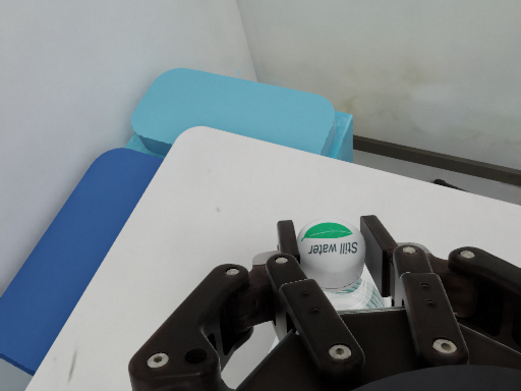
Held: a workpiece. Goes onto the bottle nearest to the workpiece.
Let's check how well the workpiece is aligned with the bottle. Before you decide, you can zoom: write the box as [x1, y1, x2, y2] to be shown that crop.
[270, 200, 410, 340]
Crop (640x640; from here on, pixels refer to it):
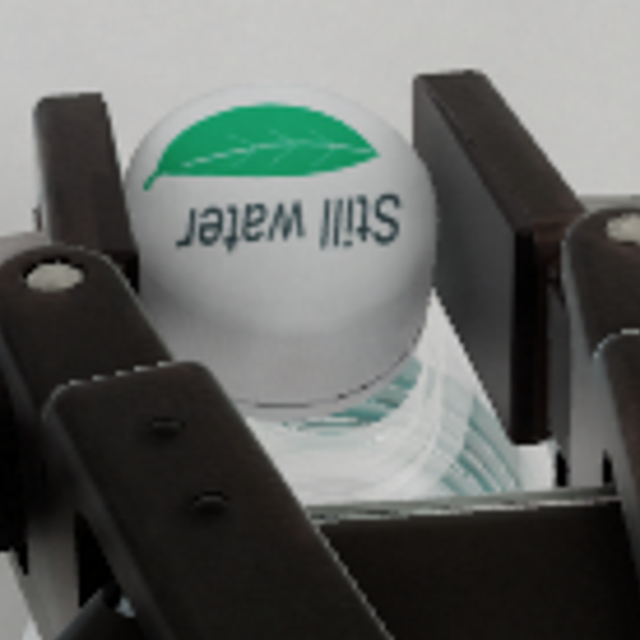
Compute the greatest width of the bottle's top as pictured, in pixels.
240
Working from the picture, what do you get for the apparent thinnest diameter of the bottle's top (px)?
224
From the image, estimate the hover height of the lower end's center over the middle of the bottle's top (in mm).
10
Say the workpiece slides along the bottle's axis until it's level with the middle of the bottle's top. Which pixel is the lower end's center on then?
(273, 319)
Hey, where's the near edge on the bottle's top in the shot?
(337, 452)
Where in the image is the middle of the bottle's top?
(325, 335)
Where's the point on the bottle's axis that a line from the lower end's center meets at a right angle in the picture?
(323, 303)
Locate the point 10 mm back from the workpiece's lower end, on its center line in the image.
(274, 230)
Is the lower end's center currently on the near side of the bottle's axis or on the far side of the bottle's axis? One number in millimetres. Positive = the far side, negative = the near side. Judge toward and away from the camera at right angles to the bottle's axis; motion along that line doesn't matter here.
2
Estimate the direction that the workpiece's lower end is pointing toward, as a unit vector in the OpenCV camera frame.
[0.06, 0.68, 0.73]
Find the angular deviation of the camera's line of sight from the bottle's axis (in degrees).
19
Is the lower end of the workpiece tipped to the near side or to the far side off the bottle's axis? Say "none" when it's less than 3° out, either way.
near side
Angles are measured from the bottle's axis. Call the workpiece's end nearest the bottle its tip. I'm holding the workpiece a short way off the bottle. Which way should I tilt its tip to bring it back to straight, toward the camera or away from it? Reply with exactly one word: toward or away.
away
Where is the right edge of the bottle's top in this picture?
(445, 327)
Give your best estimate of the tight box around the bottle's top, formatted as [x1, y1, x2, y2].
[207, 226, 445, 451]
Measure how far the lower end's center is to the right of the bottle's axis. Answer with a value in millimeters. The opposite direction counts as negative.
-5
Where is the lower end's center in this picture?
(269, 287)
